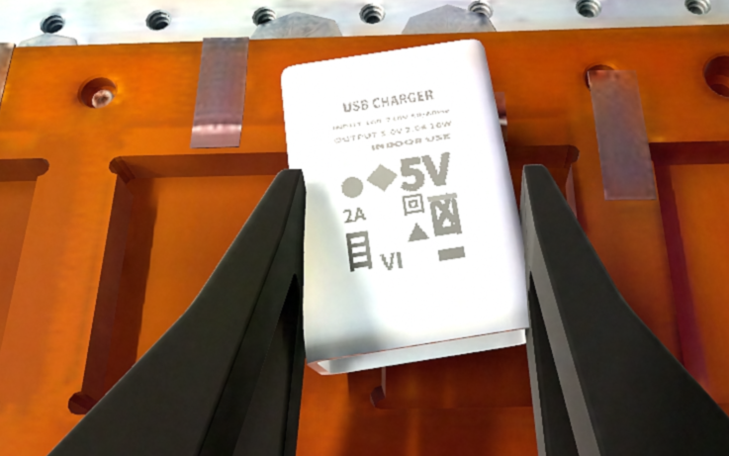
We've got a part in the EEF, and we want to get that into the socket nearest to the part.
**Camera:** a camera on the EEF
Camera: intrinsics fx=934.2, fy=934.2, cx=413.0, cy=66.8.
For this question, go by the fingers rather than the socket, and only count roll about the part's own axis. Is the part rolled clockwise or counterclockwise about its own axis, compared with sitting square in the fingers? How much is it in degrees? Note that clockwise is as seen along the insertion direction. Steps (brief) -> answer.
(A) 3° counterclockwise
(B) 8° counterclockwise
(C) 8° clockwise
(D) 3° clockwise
Across its lower end, its midline runs from x=312, y=236 to x=500, y=207
Square in the fingers, that would run from x=311, y=223 to x=502, y=220
So it's rolled about 8° counterclockwise
So: B
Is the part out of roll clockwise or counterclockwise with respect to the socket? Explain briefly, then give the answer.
Across its lower end, its midline runs from x=312, y=236 to x=500, y=207
Matched to the socket, that would run from x=311, y=224 to x=502, y=220
So it's rolled about 8° counterclockwise
So: counterclockwise
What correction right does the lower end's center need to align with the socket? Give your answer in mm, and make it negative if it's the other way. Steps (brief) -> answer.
Lower end at x=406, y=222, socket at x=481, y=267
Gap along the axis ≈ 8.0 mm
Pushed straight in, it lands at x=408, y=238
Its miss has a component of 71.7 px left
Scale that way ≈ 5.64 px/mm
Offset = 71.7 / 5.64 = 12.7 mm
So: 12.7
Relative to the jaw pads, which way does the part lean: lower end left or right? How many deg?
0°
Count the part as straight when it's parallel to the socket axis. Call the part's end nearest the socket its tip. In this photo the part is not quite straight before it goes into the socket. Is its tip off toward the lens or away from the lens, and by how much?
Away from the lens, 9°
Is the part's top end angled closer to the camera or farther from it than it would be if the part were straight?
It's angled closer to the camera.
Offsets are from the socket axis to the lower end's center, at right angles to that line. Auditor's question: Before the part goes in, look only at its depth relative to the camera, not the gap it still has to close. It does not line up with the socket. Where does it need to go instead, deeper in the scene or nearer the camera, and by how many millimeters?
Nearer the camera, 5.6 mm
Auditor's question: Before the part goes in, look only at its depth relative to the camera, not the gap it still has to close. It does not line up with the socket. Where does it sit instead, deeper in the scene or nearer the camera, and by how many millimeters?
Deeper in the scene, 5.6 mm
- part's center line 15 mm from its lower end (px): x=403, y=200
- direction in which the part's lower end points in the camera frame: [0.03, 0.38, 0.93]
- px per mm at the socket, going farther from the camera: 5.5
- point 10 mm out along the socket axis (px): x=482, y=248
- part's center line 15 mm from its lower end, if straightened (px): x=402, y=187
